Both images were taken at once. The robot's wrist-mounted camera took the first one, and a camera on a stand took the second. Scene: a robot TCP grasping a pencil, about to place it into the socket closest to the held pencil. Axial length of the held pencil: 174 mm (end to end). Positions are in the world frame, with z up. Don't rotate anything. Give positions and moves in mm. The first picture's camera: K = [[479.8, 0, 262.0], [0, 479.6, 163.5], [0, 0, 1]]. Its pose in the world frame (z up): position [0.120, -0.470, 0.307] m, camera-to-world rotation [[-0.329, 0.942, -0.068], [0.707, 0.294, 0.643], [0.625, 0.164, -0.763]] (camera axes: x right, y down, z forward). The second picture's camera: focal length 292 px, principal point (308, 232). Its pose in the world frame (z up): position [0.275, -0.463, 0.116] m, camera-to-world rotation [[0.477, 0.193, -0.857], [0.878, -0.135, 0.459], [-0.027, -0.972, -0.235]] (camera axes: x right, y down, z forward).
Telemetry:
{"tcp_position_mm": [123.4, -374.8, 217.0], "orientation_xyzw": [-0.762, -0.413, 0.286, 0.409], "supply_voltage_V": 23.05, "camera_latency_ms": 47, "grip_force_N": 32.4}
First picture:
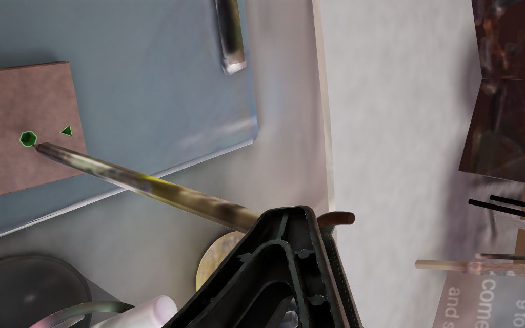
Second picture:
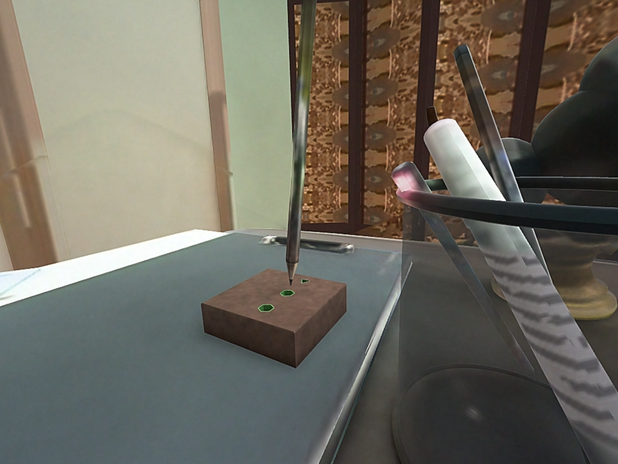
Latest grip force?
32.4 N
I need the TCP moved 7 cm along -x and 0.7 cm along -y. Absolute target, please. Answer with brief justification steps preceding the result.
Now at [123.4, -374.8, 217.0]
Move by [-70.0, -7.0, 0.0]
x: 123.4 - 70.0 = 53.4
y: -374.8 - 7.0 = -381.8
z: 217.0 + 0.0 = 217.0
Final answer: [53.4, -381.8, 217.0]
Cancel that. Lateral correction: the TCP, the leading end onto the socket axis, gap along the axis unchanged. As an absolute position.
[121.3, -376.3, 217.0]
